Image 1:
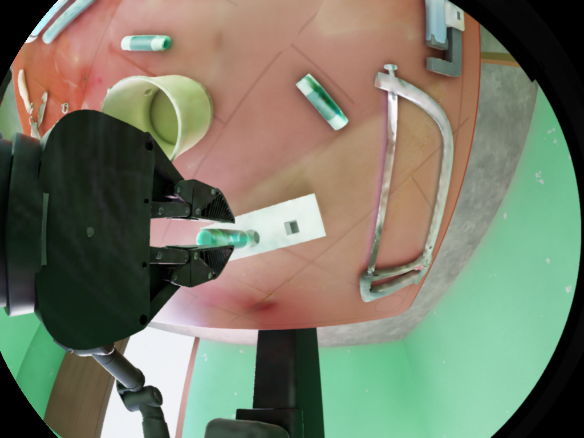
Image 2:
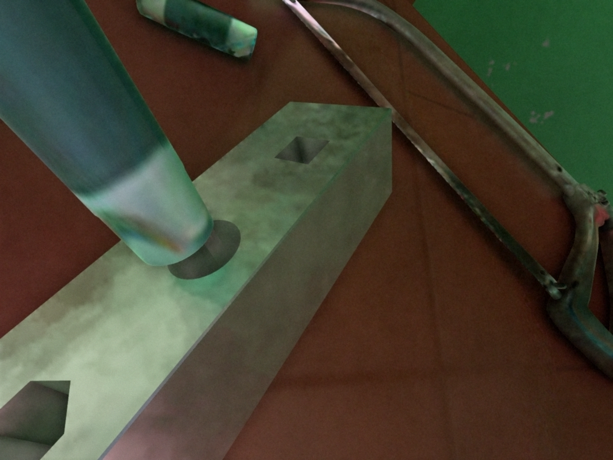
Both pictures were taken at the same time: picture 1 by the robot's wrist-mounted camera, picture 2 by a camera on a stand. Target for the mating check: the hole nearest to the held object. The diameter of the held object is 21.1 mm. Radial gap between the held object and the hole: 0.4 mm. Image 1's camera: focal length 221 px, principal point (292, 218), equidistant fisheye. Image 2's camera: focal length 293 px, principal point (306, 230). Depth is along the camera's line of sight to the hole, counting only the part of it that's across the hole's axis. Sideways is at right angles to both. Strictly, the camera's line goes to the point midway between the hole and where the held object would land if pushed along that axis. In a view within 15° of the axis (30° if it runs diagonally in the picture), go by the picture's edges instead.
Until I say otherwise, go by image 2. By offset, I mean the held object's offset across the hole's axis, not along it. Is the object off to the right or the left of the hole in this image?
The left
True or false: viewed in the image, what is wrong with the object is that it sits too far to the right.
False
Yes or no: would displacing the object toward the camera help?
No
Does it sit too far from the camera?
No.
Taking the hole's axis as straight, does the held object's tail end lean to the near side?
no
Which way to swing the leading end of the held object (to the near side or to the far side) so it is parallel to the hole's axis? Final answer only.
far side
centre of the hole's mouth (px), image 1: (251, 238)
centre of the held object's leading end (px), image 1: (245, 239)
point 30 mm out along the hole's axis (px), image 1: (241, 240)
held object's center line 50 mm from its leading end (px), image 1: (227, 240)
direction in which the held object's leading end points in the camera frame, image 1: [0.16, 0.07, 0.99]
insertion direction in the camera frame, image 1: [0.16, 0.02, 0.99]
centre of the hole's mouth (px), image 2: (204, 247)
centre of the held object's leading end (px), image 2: (179, 237)
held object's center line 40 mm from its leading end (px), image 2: (55, 76)
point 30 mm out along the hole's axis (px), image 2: (140, 157)
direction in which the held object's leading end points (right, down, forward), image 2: [0.23, 0.70, 0.67]
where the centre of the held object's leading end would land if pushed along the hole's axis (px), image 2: (193, 256)
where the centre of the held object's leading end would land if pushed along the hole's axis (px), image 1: (248, 238)
